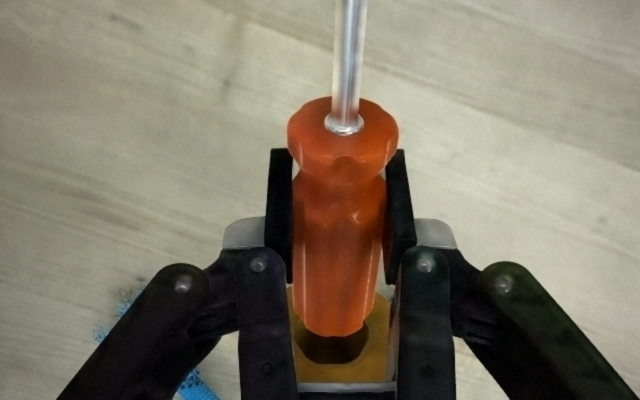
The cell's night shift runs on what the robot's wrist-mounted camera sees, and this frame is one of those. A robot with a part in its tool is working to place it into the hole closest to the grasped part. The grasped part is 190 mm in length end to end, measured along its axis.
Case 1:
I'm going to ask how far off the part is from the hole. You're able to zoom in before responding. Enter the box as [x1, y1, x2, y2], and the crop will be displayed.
[100, 10, 490, 400]
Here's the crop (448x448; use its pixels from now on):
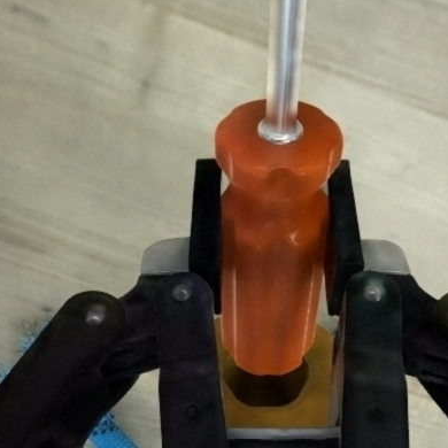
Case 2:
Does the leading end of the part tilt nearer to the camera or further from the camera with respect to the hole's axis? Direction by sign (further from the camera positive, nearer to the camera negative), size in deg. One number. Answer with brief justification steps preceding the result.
If it were straight, the part would be seen about 40° from end-on
It's seen about 34° from end-on
Its rear end leans 40 - 34 = 6° nearer to the camera, so its leading end points further from the camera
=> 6
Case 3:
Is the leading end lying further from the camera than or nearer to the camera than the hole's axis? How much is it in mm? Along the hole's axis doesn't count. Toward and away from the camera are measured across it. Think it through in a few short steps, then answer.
Leading end at [267, 342], hole at [265, 370]
Gap along the axis ≈ 18.6 mm
Pushed straight in, it lands at [265, 376]
Its miss has a component of 6.7 px nearer to the camera
Scale that way ≈ 2.36 px/mm
Offset = 6.7 / 2.36 = 2.8 mm
=> Nearer, 2.8 mm
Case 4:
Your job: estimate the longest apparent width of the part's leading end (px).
81 px
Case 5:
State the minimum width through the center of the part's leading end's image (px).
68 px
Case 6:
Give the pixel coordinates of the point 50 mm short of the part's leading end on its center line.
[273, 236]
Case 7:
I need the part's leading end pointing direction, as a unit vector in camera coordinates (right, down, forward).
[-0.02, 0.72, 0.70]
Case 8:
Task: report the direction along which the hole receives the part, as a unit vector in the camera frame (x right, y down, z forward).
[-0.02, 0.78, 0.62]
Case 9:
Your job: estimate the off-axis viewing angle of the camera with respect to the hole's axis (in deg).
37 degrees
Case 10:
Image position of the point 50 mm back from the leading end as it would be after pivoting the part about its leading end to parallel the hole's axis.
[274, 224]
